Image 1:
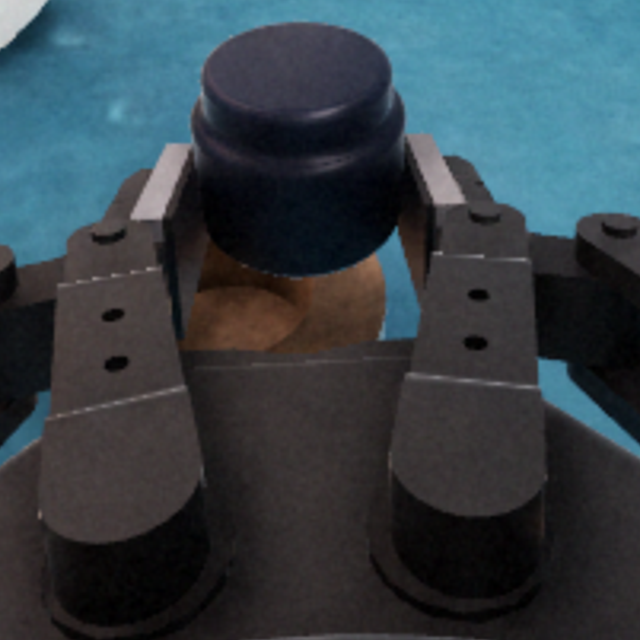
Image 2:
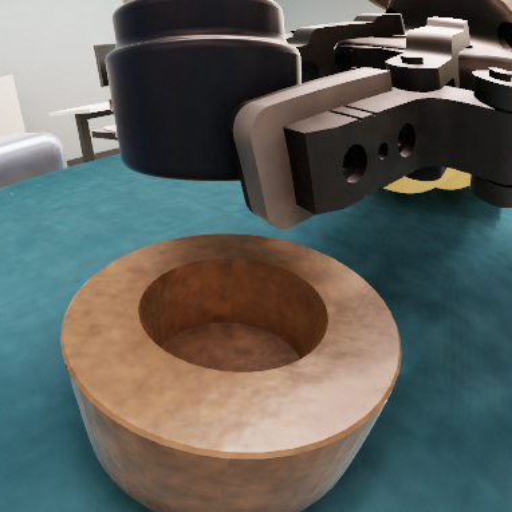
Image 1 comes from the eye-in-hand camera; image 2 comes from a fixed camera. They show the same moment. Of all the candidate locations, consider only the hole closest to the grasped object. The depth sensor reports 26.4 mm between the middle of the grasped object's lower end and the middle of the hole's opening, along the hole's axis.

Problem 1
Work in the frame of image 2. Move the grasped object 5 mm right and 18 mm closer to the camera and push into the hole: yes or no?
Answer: Yes. It's already straight, so go ahead.
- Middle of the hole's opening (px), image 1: [222, 287]
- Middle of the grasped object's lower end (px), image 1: [302, 209]
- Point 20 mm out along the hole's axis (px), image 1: [217, 219]
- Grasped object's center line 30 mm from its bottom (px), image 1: [297, 84]
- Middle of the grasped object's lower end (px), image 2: [210, 159]
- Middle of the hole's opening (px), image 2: [234, 302]
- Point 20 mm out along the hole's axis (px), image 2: [236, 212]
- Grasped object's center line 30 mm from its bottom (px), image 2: [199, 26]
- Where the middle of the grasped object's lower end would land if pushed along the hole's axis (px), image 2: [214, 262]
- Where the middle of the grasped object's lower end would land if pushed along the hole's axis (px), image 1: [303, 301]
